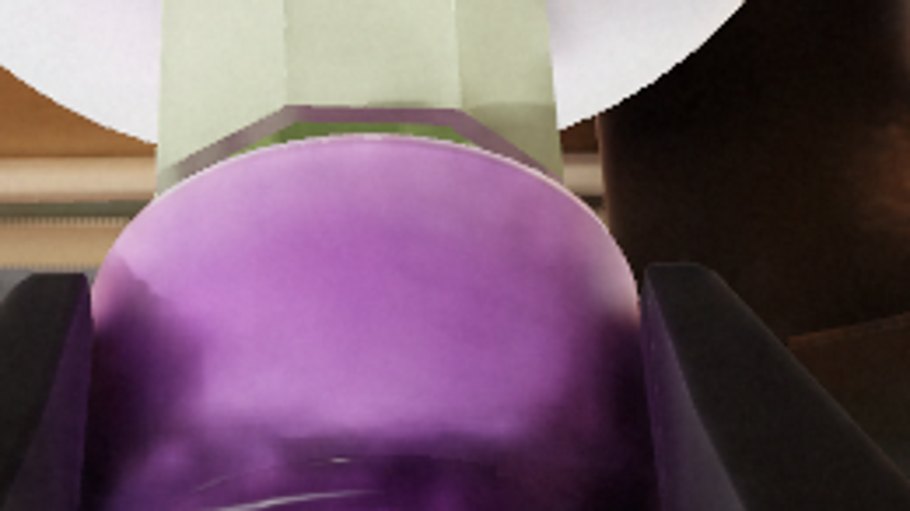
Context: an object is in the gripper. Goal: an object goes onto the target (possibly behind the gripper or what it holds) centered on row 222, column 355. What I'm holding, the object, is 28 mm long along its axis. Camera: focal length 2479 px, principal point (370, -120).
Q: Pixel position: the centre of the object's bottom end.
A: (362, 306)
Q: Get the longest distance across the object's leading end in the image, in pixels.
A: 547 px
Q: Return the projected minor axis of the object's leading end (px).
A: 340 px
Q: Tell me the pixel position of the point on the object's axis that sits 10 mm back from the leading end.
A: (367, 475)
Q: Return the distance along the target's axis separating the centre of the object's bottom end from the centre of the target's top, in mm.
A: 6.0 mm
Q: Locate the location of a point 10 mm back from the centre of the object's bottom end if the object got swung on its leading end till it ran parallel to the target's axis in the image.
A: (367, 489)
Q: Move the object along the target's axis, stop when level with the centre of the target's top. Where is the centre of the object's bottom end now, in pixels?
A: (359, 206)
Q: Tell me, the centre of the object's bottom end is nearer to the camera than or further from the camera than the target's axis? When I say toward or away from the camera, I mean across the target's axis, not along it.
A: Nearer
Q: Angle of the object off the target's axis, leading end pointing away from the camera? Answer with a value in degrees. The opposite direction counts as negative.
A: 7
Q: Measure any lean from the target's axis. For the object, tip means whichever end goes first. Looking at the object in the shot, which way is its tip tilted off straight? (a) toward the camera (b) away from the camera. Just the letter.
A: b
